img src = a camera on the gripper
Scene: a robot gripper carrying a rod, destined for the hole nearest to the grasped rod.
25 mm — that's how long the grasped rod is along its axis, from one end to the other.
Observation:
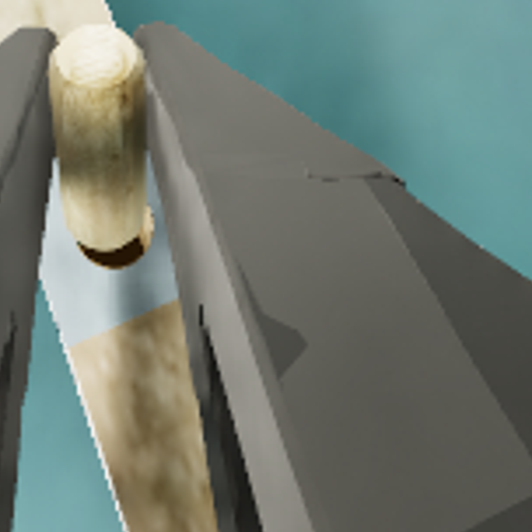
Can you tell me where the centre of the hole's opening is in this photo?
(113, 225)
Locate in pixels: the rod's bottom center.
(104, 218)
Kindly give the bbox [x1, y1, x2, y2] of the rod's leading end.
[63, 180, 146, 258]
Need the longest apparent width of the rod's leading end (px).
83 px
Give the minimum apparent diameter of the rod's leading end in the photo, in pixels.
77 px
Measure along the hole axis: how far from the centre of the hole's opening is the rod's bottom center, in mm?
Can't tell exactly when looking along the axis: roughly 3 to 15 mm. A side view would help.
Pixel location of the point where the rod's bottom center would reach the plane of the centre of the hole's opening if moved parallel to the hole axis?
(105, 229)
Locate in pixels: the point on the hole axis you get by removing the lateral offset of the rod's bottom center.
(113, 213)
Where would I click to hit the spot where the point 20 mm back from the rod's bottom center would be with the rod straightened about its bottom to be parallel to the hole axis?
(102, 159)
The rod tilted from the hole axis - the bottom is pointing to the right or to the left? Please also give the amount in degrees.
Right, 1 degree
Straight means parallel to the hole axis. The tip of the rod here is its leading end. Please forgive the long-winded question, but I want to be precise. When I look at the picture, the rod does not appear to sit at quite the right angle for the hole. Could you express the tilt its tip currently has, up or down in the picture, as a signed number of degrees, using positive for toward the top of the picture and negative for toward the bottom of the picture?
-17°
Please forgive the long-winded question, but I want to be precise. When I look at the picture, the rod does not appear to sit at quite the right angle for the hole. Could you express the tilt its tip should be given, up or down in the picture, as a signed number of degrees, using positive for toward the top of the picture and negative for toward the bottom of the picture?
+17°
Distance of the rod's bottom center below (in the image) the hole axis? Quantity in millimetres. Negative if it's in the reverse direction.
0
